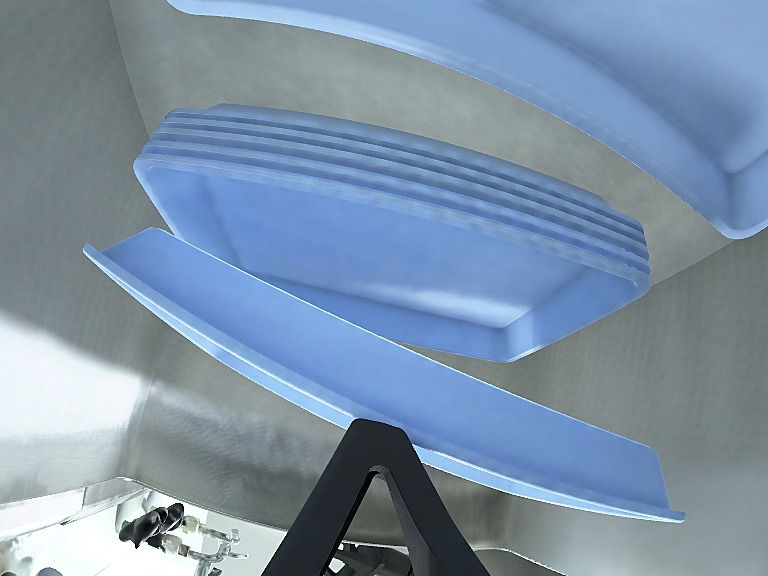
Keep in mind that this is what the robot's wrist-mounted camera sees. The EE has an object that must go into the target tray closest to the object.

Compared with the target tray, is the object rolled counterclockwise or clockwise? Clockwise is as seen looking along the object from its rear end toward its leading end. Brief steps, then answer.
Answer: Across its leading end, its midline runs from (207,293) to (568,456)
Matched to the target tray, that would run from (203,289) to (562,456)
So it's rolled about 3° counterclockwise
Final answer: Counterclockwise
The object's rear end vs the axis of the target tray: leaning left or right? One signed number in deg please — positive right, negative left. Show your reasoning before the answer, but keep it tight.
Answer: Leading end at (384,384)
20 mm back along its center line: (370,415)
If it were straight, that would be at (378,418)
The difference has a component of 8.3 px left
At about 1.78 px/mm, that's 8.3 / 1.78 = 4.7 mm
Its rear end leans asin(4.7 / 20) = 14° that way, so its leading end points right
Final answer: -14
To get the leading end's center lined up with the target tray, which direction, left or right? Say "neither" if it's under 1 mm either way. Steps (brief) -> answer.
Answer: Leading end at (384,384), target tray at (377,295)
Gap along the axis ≈ 59.1 mm
Pushed straight in, it lands at (402,292)
Its miss has a component of 23.3 px right
Scale that way ≈ 1.55 px/mm
Offset = 23.3 / 1.55 = 15.0 mm
Final answer: Left
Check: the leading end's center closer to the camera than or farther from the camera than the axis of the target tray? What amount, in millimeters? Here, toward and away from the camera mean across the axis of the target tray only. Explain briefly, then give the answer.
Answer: Leading end at (384,384), target tray at (377,295)
Gap along the axis ≈ 59.1 mm
Pushed straight in, it lands at (402,292)
Its miss has a component of 8.0 px closer to the camera
Scale that way ≈ 0.61 px/mm
Offset = 8.0 / 0.61 = 13.1 mm
Final answer: Closer, 13.1 mm
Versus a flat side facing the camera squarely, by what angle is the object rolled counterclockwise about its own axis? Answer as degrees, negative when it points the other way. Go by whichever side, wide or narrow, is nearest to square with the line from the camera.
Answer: 0
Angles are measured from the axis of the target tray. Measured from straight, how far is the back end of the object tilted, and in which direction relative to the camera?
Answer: 2°, toward the camera
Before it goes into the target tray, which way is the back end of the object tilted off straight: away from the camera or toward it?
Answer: The back end is tilted 2° toward the camera.
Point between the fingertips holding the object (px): (380,425)
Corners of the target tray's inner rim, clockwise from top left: (135,165), (647,286), (504,362), (225,299)
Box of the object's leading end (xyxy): [147, 219, 665, 456]
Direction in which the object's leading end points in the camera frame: [0.41, -0.81, 0.42]
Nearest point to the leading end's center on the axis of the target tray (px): (359,382)
